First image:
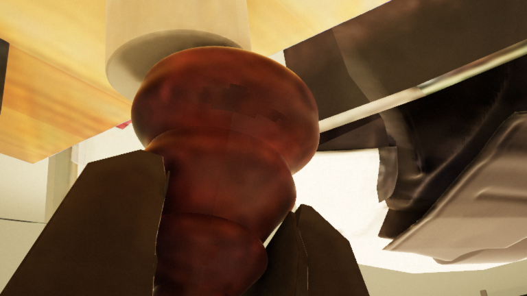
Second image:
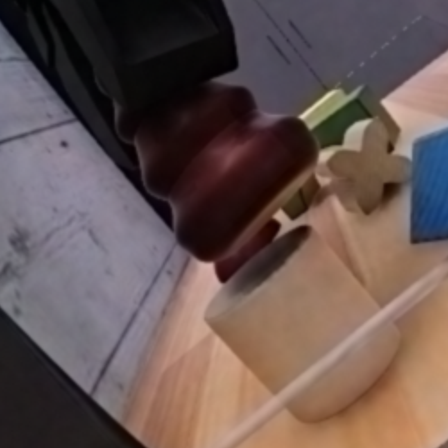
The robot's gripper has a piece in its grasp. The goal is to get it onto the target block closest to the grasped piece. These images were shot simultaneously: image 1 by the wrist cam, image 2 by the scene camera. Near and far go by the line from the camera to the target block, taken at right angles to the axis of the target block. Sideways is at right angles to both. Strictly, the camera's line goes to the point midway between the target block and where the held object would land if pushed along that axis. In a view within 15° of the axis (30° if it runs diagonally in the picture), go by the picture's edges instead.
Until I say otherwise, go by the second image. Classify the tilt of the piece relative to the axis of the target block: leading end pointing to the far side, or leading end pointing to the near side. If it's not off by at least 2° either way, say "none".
Near side
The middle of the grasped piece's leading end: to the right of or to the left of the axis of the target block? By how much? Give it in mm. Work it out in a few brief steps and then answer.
Leading end at (270, 211), target block at (254, 269)
Gap along the axis ≈ 7.3 mm
Pushed straight on, it lands at (294, 240)
Its miss has a component of 48.8 px right
Scale that way ≈ 5.11 px/mm
Offset = 48.8 / 5.11 = 9.5 mm
Answer: Right, 9.5 mm
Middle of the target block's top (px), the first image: (180, 76)
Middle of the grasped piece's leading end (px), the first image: (231, 94)
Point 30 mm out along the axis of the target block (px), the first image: (187, 222)
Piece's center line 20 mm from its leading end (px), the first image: (213, 190)
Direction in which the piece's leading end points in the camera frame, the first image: [0.12, -0.85, 0.52]
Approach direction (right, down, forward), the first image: [-0.10, -0.90, 0.43]
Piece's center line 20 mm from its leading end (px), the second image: (197, 140)
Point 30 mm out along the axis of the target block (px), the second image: (156, 153)
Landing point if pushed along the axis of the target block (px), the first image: (228, 61)
